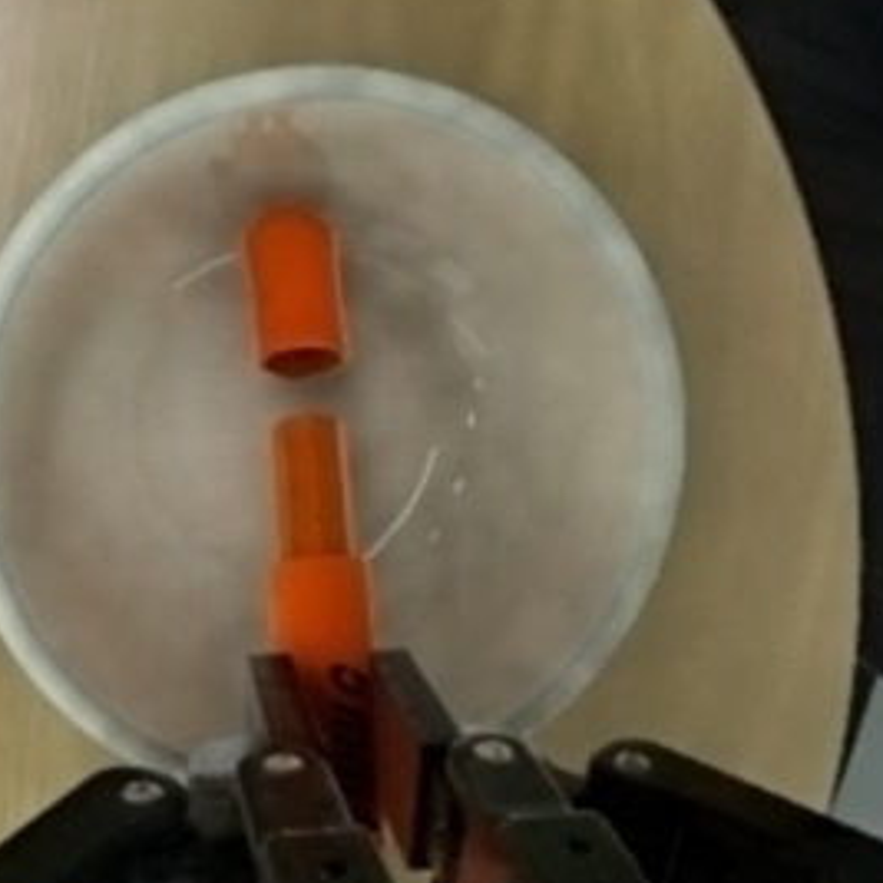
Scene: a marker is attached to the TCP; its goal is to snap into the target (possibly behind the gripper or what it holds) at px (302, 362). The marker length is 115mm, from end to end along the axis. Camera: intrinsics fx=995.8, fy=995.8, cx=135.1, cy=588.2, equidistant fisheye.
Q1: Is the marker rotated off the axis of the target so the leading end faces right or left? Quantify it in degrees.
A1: 0°
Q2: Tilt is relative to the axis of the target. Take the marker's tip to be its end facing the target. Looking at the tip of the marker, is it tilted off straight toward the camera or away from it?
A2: Away
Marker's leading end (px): x=308, y=428
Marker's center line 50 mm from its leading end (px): x=326, y=697
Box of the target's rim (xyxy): [264, 347, 341, 376]
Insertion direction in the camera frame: [-0.05, -0.99, 0.16]
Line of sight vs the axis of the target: 68°
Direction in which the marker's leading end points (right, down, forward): [-0.02, -0.97, 0.24]
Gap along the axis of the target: 13.0 mm
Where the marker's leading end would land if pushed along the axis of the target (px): x=301, y=363
